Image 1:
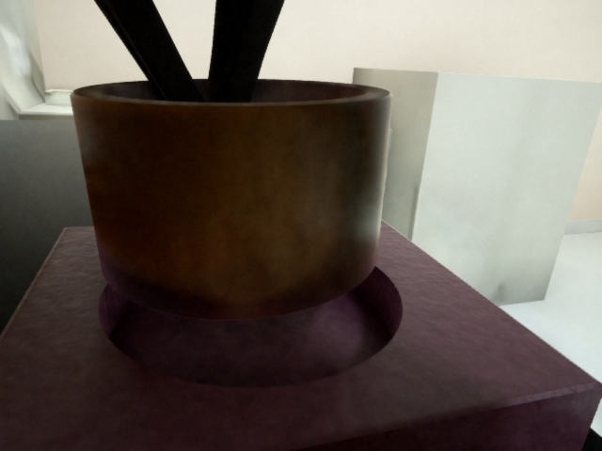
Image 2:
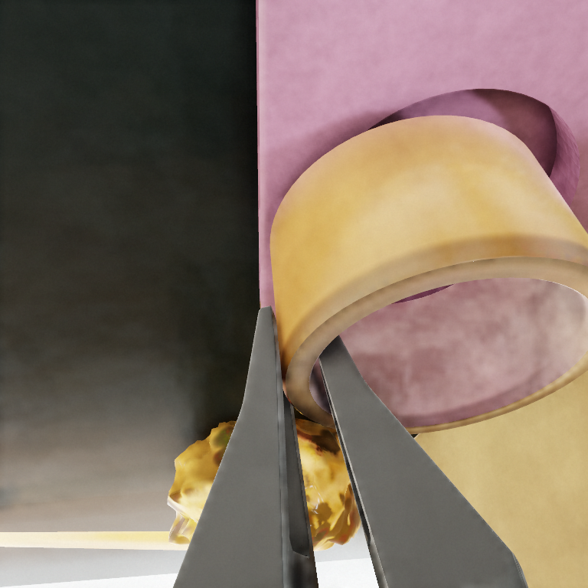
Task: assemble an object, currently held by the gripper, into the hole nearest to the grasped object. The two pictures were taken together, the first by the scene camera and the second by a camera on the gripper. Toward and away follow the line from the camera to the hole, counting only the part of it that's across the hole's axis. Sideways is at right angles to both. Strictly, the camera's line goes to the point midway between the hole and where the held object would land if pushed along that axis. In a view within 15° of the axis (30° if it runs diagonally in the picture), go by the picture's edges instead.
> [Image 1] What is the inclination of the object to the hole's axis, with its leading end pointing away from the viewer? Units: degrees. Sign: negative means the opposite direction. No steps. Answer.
1.7

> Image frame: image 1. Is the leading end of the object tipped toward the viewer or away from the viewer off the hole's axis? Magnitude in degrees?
away, 1.7°

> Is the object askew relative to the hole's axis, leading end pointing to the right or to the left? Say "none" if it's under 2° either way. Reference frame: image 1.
right

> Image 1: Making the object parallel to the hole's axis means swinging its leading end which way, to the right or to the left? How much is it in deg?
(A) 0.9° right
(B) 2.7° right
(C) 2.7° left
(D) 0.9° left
C

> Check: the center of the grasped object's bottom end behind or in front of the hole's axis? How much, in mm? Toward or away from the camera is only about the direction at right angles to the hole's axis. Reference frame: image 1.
behind, 13.7 mm

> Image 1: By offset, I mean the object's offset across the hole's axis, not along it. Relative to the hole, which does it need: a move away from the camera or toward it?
toward
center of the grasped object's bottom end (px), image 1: (244, 244)
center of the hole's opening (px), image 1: (256, 286)
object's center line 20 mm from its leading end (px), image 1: (242, 184)
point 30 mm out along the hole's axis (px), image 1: (258, 188)
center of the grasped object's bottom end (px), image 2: (402, 236)
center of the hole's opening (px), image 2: (440, 217)
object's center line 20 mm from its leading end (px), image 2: (419, 285)
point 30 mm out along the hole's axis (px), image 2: (470, 285)
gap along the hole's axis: 7.3 mm
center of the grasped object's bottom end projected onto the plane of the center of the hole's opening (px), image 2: (397, 221)
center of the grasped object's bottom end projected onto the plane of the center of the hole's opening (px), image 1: (244, 265)
